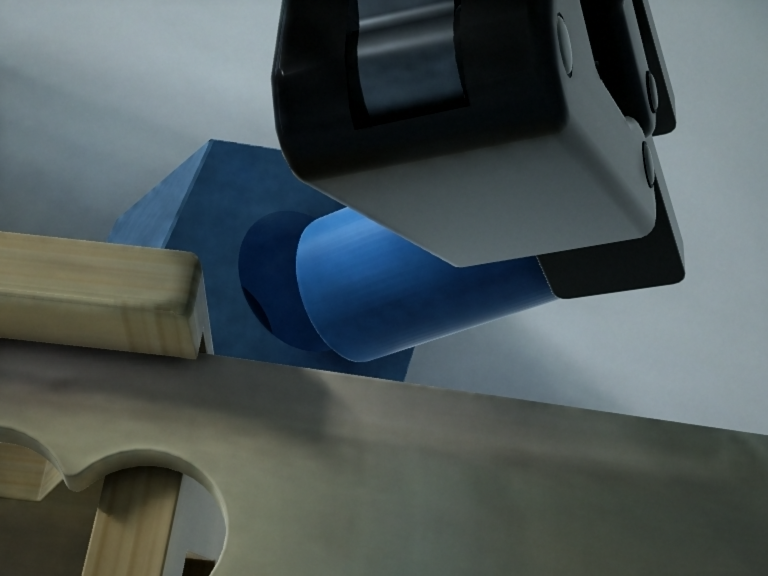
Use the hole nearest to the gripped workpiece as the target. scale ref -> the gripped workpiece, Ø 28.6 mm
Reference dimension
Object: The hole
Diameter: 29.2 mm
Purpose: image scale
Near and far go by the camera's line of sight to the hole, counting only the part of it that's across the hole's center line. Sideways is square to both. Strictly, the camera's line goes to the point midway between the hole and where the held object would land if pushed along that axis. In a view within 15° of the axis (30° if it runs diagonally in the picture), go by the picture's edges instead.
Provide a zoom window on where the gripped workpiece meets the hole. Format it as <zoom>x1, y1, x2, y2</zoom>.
<zoom>140, 130, 500, 490</zoom>
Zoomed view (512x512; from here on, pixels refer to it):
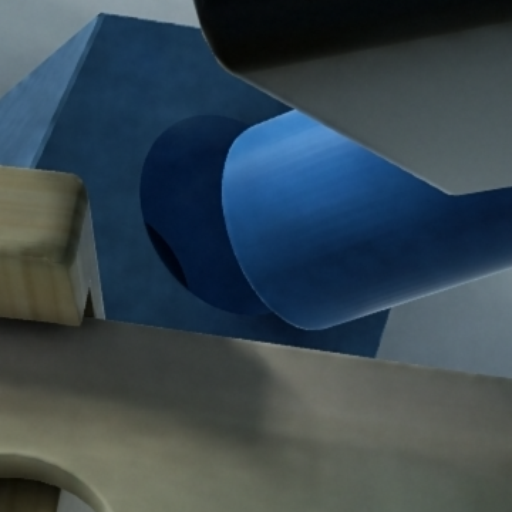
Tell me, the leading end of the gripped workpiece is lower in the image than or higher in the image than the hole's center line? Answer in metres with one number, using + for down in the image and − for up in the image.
0.005
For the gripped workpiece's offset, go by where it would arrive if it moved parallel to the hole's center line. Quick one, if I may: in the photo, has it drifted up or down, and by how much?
Down, 5 mm
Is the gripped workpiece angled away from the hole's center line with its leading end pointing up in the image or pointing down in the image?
Up
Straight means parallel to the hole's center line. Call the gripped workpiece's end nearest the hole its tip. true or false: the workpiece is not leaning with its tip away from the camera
true
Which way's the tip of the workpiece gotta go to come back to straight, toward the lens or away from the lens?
Away
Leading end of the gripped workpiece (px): (283, 229)
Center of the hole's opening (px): (232, 213)
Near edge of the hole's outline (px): (159, 257)
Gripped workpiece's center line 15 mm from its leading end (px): (376, 196)
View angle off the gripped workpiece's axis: 58.2°
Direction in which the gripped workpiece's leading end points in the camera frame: [-0.82, 0.29, 0.50]
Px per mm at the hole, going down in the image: 7.3
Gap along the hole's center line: 0.008 m
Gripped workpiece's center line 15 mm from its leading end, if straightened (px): (349, 189)
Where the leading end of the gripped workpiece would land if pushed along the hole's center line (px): (249, 250)
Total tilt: 19.1°
